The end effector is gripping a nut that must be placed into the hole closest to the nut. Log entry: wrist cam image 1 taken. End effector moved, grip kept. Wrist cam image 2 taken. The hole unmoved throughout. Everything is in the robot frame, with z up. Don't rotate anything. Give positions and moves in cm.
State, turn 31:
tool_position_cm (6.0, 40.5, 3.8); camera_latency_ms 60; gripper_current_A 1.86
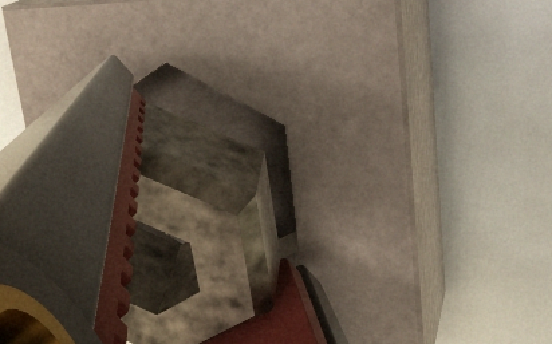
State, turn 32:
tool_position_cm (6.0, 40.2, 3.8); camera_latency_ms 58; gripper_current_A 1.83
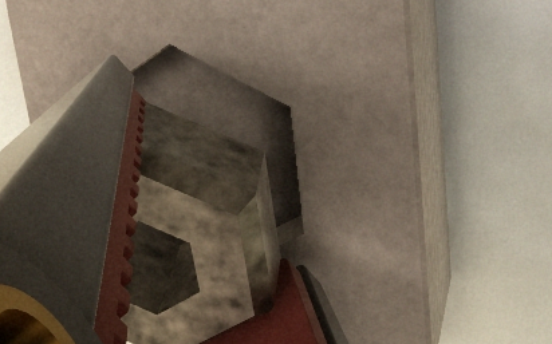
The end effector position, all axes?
(6.0, 40.2, 3.8)
